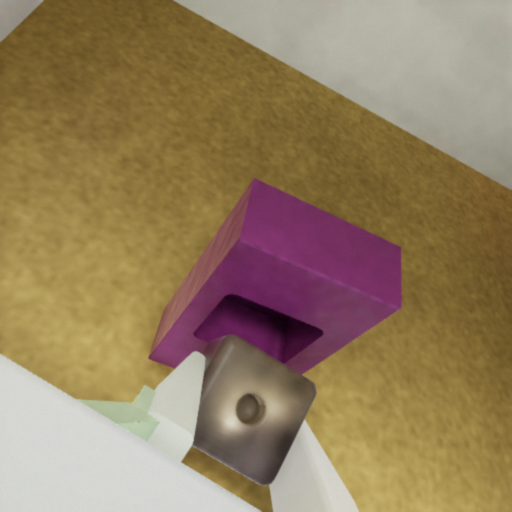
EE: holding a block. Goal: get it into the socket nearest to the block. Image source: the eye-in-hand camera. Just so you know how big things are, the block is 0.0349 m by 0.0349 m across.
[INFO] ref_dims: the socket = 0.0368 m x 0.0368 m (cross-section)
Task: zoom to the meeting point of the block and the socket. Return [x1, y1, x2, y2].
[120, 242, 390, 512]
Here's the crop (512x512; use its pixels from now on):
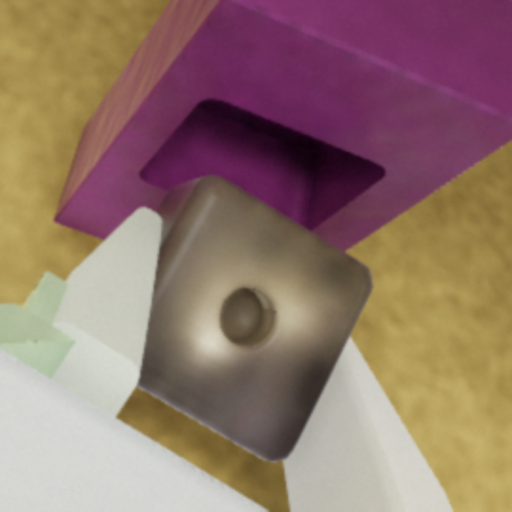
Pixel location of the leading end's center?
[271, 222]
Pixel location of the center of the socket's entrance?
[257, 174]
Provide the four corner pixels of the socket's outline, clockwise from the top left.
[206, 94], [393, 170], [298, 240], [134, 178]
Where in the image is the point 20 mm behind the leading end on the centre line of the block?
[216, 323]
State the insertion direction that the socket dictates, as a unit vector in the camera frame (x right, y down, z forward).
[0.17, -0.78, 0.61]
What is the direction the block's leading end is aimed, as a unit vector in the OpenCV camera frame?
[0.48, -0.82, 0.31]
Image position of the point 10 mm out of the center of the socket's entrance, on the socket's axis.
[247, 222]
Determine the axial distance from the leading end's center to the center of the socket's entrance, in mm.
9.1
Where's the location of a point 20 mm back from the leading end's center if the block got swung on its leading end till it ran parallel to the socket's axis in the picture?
[252, 328]
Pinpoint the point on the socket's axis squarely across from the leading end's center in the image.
[248, 217]
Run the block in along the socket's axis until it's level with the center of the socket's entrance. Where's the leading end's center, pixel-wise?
[278, 178]
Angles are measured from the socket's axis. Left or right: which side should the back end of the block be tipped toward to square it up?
Right
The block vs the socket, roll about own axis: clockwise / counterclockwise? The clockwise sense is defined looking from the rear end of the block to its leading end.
counterclockwise
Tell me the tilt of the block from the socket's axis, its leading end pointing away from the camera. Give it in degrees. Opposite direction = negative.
-18
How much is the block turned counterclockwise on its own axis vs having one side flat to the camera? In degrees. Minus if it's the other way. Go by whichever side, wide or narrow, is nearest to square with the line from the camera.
-13
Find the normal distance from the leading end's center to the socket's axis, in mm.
4.1
